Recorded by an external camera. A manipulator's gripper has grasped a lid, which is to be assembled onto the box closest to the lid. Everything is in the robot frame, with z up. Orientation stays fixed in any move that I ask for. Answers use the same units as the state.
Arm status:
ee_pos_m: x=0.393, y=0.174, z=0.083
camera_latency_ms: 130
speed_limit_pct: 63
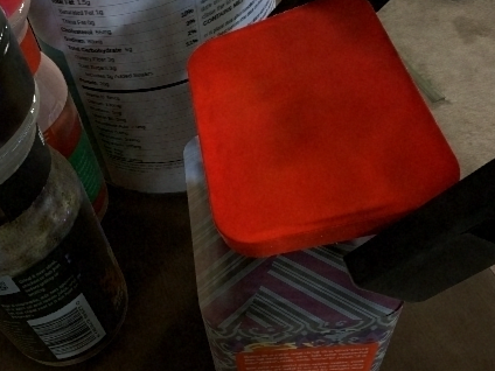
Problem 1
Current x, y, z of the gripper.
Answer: x=0.393, y=0.174, z=0.083

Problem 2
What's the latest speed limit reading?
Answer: 63%

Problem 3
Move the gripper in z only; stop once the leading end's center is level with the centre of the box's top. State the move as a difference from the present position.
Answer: x=0.000, y=0.000, z=-0.023
